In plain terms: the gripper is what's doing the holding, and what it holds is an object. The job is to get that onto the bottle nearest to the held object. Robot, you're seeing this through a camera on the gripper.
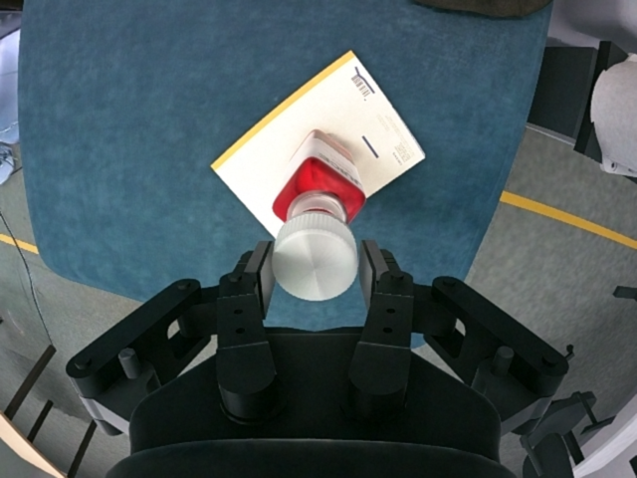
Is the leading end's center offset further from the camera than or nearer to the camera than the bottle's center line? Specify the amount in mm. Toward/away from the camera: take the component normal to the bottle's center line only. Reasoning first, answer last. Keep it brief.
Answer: Leading end at (315, 247), bottle at (316, 233)
Gap along the axis ≈ 32.1 mm
Pushed straight on, it lands at (316, 220)
Its miss has a component of 12.9 px nearer to the camera
Scale that way ≈ 1.5 px/mm
Offset = 12.9 / 1.5 = 8.6 mm
Final answer: 8.6 mm nearer

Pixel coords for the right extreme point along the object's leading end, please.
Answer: (356, 248)

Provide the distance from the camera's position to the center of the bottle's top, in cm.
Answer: 19.6 cm

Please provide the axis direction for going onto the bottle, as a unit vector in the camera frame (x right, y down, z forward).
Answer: [0.01, -0.47, 0.88]

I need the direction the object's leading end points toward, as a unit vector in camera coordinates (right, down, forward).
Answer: [0.01, -0.50, 0.87]

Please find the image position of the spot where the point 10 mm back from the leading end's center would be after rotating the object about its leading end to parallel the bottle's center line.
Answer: (315, 257)
